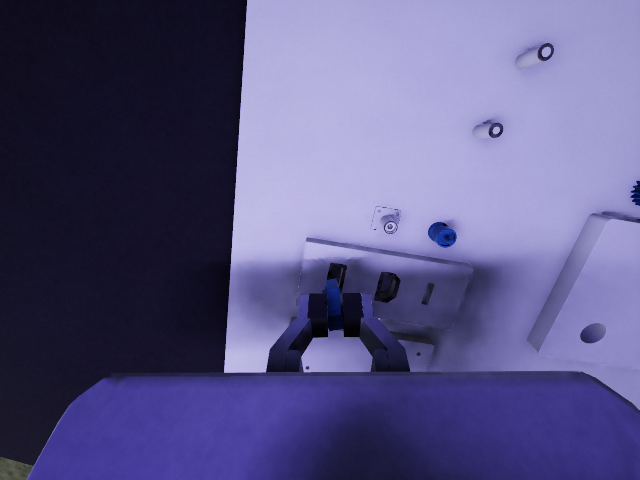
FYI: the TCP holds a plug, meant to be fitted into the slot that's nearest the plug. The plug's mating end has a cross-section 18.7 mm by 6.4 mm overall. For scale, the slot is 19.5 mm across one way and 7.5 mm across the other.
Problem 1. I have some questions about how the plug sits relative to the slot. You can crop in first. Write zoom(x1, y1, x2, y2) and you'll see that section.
zoom(270, 240, 390, 360)
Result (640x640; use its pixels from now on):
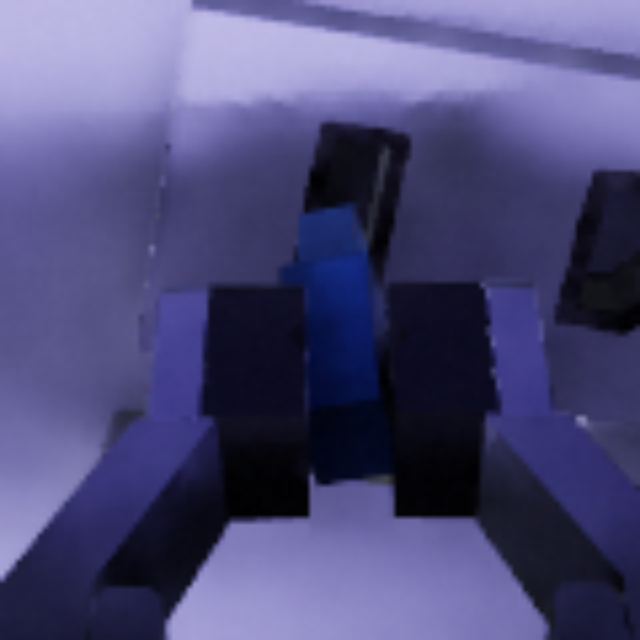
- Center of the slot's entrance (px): [349, 209]
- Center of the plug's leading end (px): [345, 275]
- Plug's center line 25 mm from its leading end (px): [348, 429]
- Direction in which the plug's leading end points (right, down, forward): [0.04, -0.45, 0.89]
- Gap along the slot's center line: 24 mm
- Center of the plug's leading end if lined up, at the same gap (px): [356, 306]

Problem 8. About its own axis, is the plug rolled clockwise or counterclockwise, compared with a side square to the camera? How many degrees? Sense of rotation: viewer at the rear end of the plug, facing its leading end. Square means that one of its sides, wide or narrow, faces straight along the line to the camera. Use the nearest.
Counterclockwise, 13 degrees

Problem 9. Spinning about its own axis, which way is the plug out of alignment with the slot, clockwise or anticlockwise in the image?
It's out anticlockwise.

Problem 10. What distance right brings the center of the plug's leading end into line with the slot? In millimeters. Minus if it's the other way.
1

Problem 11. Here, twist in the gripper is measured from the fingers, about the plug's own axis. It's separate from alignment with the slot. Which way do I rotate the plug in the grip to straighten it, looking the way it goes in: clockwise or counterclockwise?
clockwise

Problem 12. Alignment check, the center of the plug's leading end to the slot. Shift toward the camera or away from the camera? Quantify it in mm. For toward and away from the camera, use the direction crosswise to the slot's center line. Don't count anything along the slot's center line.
Away, 4 mm

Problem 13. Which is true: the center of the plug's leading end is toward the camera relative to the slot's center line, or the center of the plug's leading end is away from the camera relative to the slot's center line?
Toward

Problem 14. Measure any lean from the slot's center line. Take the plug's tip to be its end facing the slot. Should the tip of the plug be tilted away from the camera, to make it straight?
Yes

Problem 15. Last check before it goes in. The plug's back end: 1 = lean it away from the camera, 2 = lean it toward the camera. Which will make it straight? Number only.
2
